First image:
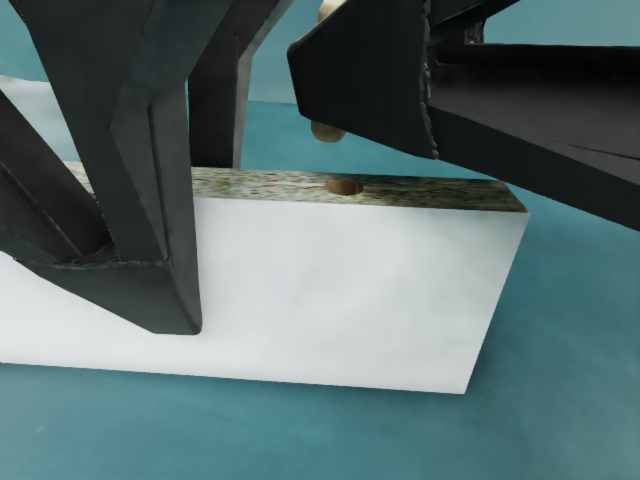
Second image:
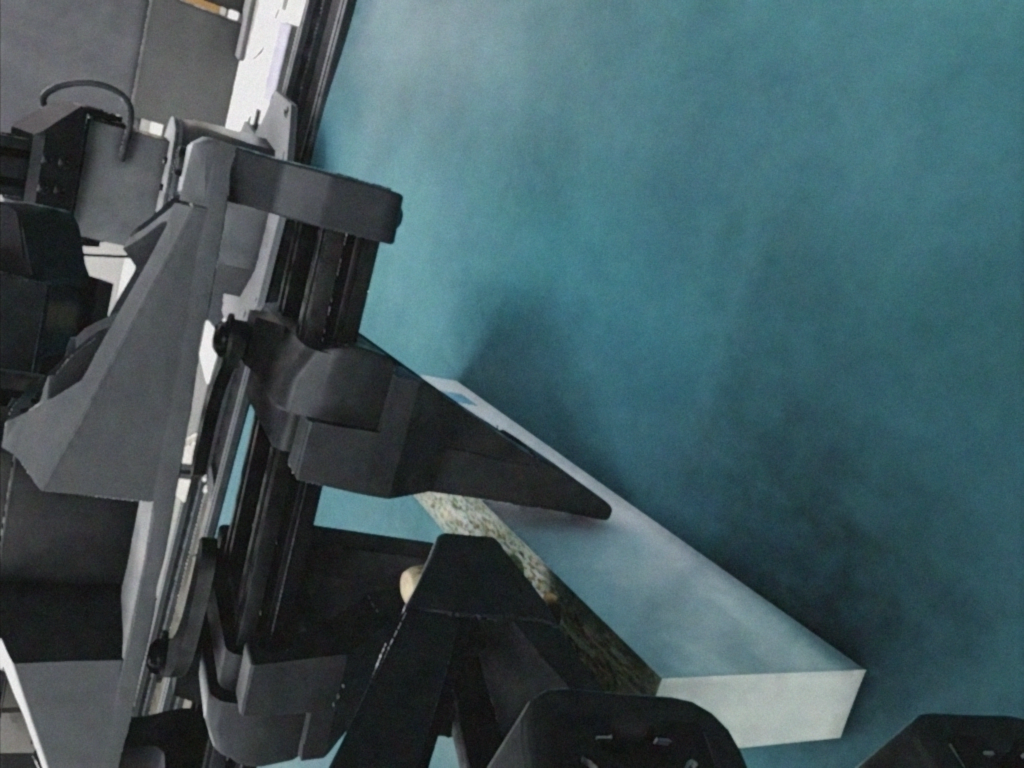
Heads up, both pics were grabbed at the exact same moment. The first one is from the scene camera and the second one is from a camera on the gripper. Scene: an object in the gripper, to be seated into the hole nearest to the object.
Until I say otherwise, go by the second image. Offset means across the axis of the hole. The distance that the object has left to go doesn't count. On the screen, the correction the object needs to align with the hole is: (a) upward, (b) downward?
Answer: (b) downward
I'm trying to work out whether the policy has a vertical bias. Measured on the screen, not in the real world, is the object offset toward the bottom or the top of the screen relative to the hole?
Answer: Top
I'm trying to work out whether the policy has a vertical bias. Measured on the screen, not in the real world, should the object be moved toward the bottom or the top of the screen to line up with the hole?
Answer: Bottom
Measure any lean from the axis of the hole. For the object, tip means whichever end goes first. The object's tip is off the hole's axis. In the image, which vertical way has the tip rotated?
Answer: Up
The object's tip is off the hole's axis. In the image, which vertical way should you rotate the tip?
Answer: Down
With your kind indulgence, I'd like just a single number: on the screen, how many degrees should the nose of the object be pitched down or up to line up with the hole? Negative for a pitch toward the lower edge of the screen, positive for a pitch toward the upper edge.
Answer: -9.8°
